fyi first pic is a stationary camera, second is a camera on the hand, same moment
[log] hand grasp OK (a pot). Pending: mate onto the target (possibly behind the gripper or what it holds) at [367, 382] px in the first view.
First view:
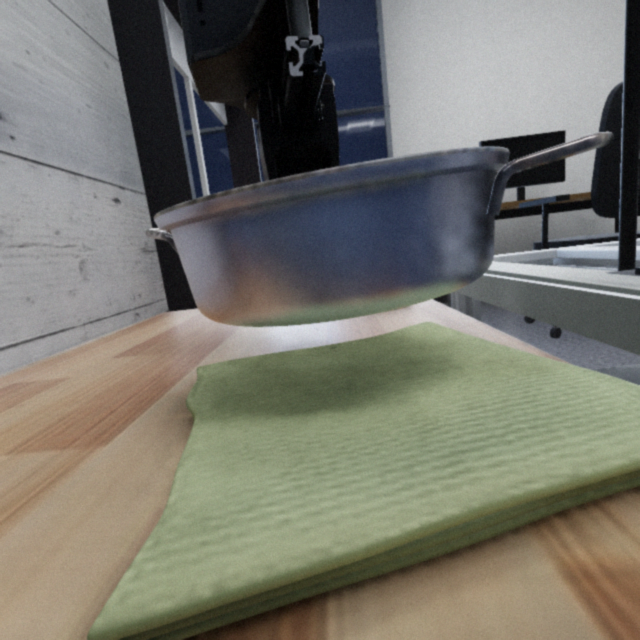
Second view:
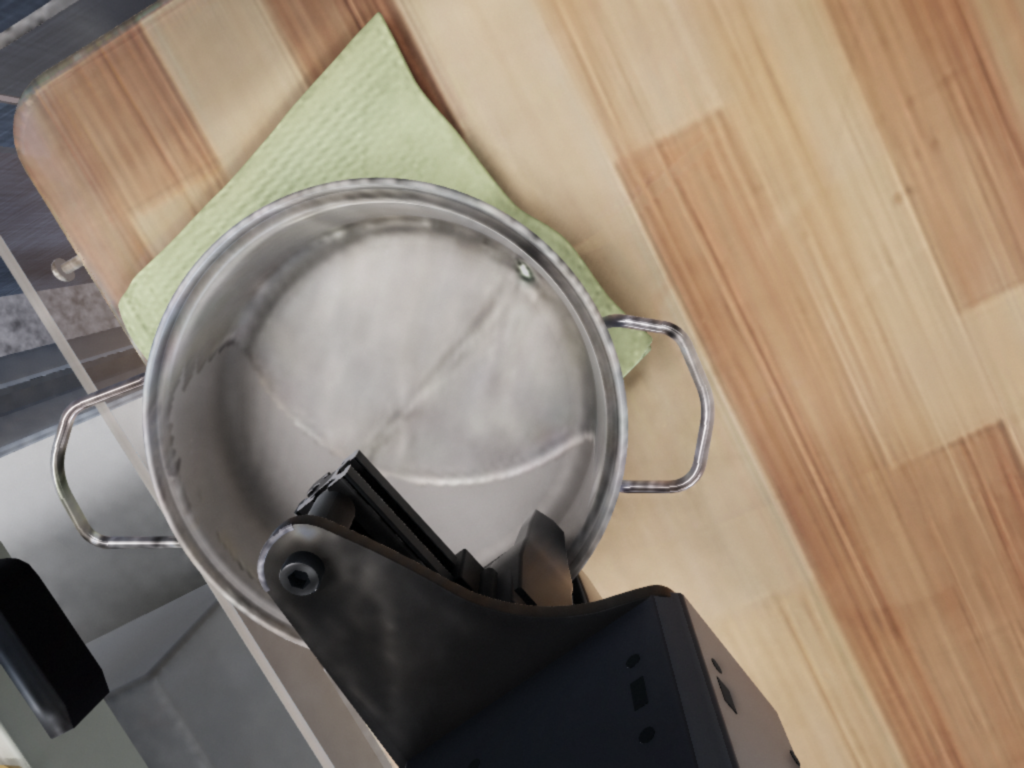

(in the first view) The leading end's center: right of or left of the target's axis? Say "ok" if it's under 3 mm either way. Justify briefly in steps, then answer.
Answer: Leading end at (342, 287), target at (367, 382)
Gap along the axis ≈ 25.2 mm
Pushed straight on, it lands at (350, 363)
Its miss has a component of 15.1 px left
Scale that way ≈ 3.3 px/mm
Offset = 15.1 / 3.3 = 4.6 mm
Answer: Left

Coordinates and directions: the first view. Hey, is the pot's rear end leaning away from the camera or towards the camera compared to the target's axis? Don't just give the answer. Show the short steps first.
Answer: If it were straight, the pot would be seen about 84° from end-on
It's seen about 80° from end-on
Its rear end leans 84 - 80 = 4° towards the camera, so its leading end points away from the camera
Answer: Towards

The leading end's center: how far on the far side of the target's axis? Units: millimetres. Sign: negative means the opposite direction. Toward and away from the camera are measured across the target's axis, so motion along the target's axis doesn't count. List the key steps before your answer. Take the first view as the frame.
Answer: The first view: leading end at (342, 287), target at (367, 382)
The second view: leading end at (408, 407), target at (381, 327)
Let g be the gap along the axis, d the offset away from the first view's camera, and s the offset to the right in the first view
s ≈ -4.6 mm
In the first view it looks 30.1 mm out along the axis: 0.94 g + 0.35 d + 0.01 s = 30.1
In the second view it looks 19.0 mm across the axis (down is positive): 1.0 d - 0.09 s = 19.0
Solving: g = 25.1 mm, d = 18.6 mm
Answer: +18.6

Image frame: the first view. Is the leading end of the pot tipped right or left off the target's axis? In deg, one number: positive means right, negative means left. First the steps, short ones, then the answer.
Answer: Leading end at (342, 287)
20 mm back along its center line: (331, 223)
If it were straight, that would be at (335, 223)
The difference has a component of 3.6 px left
At about 3.28 px/mm, that's 3.6 / 3.28 = 1.1 mm
Its rear end leans asin(1.1 / 20) = 3° that way, so its leading end points right
Answer: +3
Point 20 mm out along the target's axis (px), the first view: (360, 311)
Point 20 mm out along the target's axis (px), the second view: (361, 339)
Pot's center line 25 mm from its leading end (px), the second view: (385, 425)
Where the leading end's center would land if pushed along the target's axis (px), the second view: (428, 384)

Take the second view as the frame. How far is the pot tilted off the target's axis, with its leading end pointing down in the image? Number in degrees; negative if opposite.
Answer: +5

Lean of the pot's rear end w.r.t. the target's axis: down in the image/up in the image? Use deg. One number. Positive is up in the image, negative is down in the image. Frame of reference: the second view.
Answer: +5
